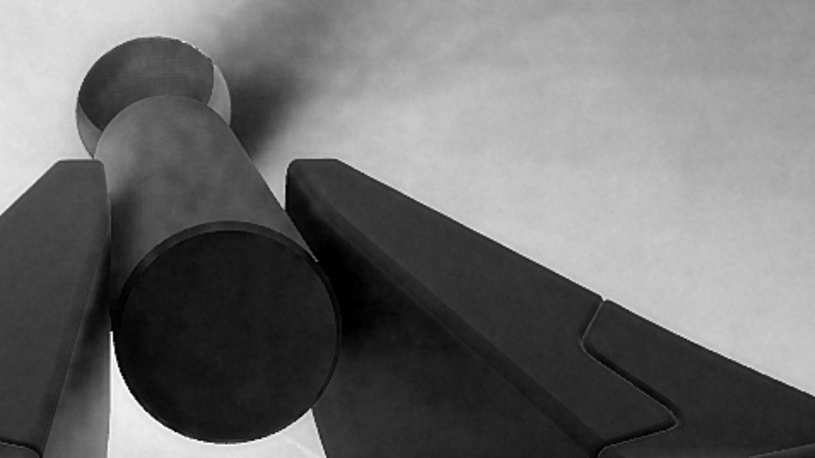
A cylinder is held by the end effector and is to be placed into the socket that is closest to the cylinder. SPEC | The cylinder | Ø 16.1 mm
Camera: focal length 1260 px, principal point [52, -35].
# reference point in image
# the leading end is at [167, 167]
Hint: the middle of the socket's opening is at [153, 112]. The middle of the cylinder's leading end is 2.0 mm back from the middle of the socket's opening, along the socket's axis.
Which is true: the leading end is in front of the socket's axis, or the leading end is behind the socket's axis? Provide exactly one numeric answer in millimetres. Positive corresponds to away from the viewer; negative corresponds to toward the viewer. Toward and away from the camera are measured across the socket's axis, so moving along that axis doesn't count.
5.8
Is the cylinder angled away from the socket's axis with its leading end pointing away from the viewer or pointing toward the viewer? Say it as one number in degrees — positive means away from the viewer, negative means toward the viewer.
6
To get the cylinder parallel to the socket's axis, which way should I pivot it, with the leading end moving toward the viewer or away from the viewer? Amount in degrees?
6° toward
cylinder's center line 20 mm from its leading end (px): [185, 218]
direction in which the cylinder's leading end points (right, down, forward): [0.00, -0.08, 1.00]
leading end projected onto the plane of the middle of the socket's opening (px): [165, 161]
